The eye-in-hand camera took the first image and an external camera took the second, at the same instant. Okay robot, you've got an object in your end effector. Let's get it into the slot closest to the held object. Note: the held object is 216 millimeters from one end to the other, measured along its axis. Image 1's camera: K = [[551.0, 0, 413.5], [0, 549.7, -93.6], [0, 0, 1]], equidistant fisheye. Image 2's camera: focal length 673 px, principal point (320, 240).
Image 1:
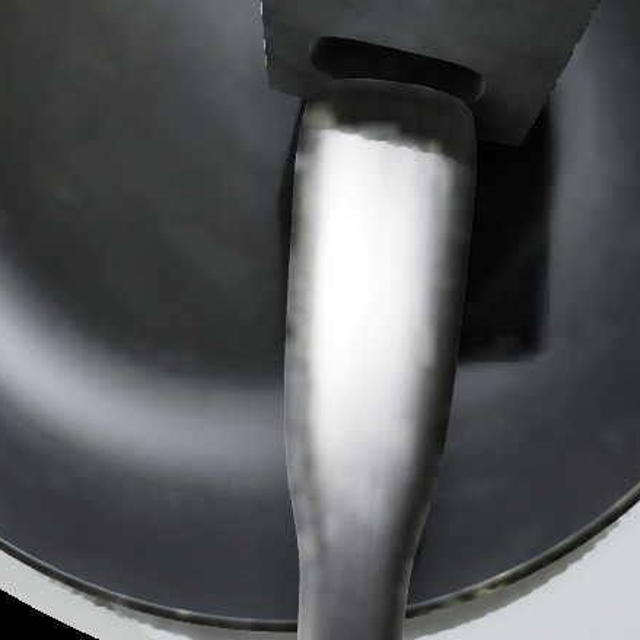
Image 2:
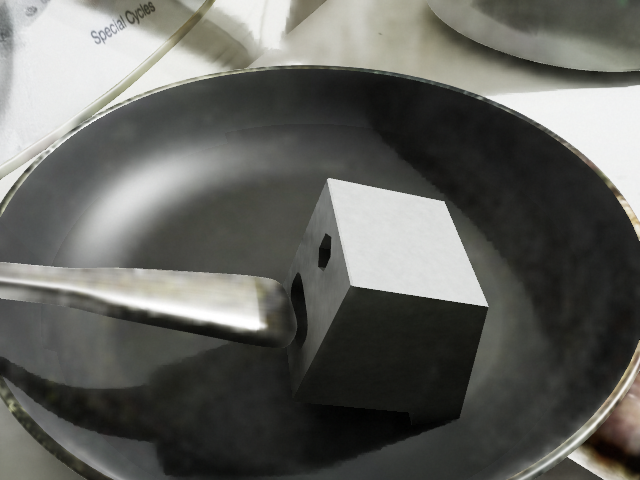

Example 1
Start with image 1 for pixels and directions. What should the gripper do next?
Tilt the object's tail end 7° left and 6° away from the camera, pivoting on its leading end. Move the object 2.3 mm toward the camera. Then push it straight in.
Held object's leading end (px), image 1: (392, 87)
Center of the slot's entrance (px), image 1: (395, 73)
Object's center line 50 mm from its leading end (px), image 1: (362, 461)
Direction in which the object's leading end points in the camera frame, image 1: [0.03, -0.50, 0.87]
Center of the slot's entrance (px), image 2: (298, 309)
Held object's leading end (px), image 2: (293, 314)
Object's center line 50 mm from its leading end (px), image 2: (114, 294)
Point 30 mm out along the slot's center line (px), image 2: (192, 294)
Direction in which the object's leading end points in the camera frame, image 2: [0.88, 0.15, 0.46]
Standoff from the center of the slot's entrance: 0.8 mm
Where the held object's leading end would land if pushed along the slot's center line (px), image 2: (296, 315)
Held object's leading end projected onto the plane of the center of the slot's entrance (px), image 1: (393, 83)
